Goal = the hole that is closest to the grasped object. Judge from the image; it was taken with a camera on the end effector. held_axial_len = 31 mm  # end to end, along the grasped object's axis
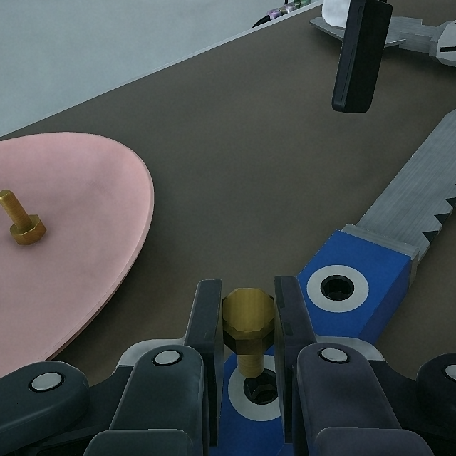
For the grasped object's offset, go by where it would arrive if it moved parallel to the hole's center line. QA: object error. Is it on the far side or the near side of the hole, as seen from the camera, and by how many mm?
Far side, 4.9 mm
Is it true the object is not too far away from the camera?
No
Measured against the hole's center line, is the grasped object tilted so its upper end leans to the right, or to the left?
right
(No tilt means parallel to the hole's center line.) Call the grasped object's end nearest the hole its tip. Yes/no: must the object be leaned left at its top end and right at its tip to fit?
yes
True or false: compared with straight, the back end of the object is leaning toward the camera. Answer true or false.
true
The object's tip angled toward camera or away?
away
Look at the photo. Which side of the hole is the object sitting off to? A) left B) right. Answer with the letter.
A
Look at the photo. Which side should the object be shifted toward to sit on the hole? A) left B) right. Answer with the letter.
B
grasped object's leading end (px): (251, 369)
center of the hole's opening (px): (262, 385)
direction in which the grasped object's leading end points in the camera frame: [0.06, 0.73, 0.69]
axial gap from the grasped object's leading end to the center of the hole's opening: 2.6 mm
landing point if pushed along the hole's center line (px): (252, 373)
